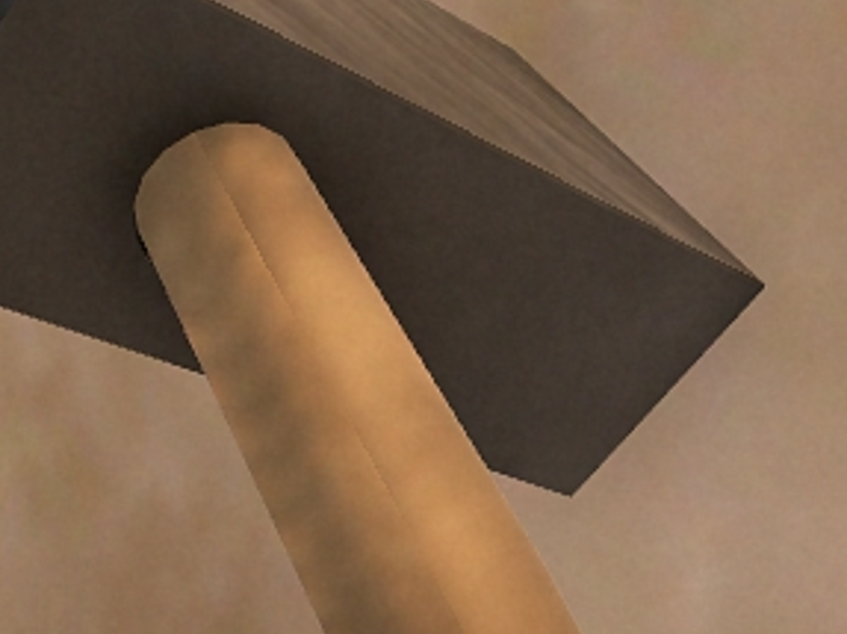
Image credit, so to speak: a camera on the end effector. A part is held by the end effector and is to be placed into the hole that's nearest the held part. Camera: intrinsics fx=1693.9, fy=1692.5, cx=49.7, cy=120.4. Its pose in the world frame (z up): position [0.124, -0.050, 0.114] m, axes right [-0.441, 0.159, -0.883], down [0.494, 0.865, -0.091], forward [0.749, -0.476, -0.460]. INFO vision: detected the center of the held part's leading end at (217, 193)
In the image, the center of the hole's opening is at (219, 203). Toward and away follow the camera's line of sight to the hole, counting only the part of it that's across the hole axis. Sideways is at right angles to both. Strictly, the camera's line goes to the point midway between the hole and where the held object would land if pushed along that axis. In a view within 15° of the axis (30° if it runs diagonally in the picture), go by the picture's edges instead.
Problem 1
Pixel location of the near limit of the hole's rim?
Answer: (179, 148)
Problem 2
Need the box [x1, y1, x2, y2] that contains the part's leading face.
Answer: [134, 122, 299, 260]
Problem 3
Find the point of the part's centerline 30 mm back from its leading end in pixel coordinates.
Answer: (420, 573)
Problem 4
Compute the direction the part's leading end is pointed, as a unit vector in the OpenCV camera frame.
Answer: [-0.25, -0.58, 0.78]
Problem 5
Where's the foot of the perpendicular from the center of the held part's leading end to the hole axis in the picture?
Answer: (235, 225)
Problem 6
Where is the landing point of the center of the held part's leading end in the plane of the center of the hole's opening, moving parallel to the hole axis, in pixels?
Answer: (201, 171)
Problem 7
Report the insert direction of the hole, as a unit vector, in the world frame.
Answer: [0.45, -0.89, 0.00]
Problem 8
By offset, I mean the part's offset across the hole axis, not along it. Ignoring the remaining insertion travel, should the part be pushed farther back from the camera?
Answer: Yes.
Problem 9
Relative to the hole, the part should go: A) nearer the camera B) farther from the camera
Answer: B
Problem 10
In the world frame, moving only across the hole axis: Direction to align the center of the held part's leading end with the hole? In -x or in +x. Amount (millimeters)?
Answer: +x, 2.1 mm
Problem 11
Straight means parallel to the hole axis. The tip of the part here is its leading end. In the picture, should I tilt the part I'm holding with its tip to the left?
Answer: Yes
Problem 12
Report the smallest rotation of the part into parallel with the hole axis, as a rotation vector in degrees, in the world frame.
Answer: [-4, -2, 3]
